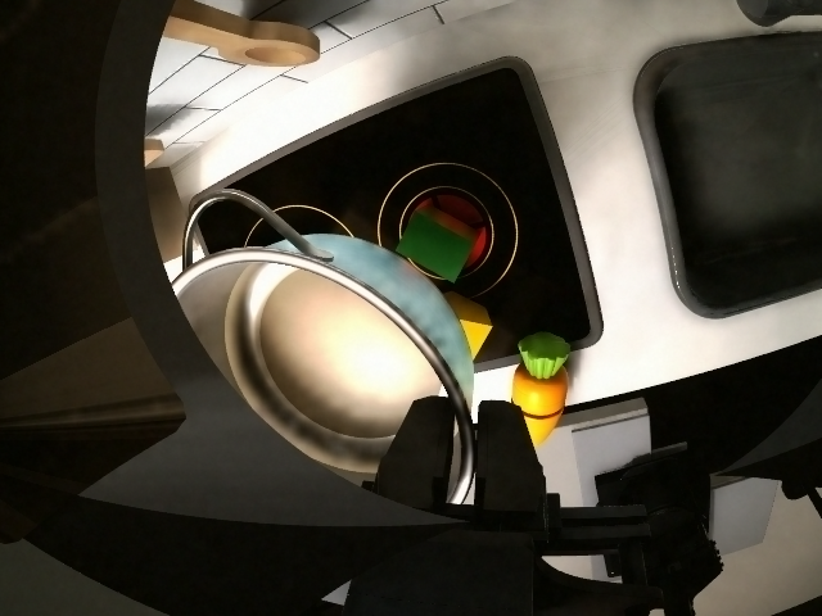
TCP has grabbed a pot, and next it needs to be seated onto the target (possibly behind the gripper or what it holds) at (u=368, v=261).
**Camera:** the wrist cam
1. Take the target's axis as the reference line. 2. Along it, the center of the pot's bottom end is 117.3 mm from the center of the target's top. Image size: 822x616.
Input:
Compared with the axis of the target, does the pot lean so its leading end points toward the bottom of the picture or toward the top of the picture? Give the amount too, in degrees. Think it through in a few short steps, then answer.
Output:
Leading end at (345, 358)
50 mm back along its center line: (289, 428)
If it were straight, that would be at (288, 425)
The difference has a component of 2.7 px toward the bottom of the picture
At about 2.47 px/mm, that's 2.7 / 2.47 = 1.1 mm
Its rear end leans asin(1.1 / 50) = 1° that way, so its leading end points toward the top of the picture
Answer: 1° up
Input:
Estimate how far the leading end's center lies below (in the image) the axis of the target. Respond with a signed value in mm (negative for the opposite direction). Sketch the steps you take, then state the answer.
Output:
Leading end at (345, 358), target at (368, 261)
Gap along the axis ≈ 117.3 mm
Pushed straight on, it lands at (412, 279)
Its miss has a component of 15.2 px toward the bottom of the picture
Scale that way ≈ 1.43 px/mm
Offset = 15.2 / 1.43 = 10.6 mm
Answer: 10.6
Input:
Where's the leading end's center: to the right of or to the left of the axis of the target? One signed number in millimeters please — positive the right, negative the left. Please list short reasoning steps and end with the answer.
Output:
Leading end at (345, 358), target at (368, 261)
Gap along the axis ≈ 117.3 mm
Pushed straight on, it lands at (412, 279)
Its miss has a component of 43.7 px to the right
Scale that way ≈ 1.43 px/mm
Offset = 43.7 / 1.43 = 30.6 mm
Answer: 30.6
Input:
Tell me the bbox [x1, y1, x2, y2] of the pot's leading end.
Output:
[248, 244, 460, 448]
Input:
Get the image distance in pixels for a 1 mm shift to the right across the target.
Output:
1.4
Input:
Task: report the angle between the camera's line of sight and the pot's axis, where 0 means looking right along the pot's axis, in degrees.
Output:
37
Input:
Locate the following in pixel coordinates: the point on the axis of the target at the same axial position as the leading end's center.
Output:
(279, 327)
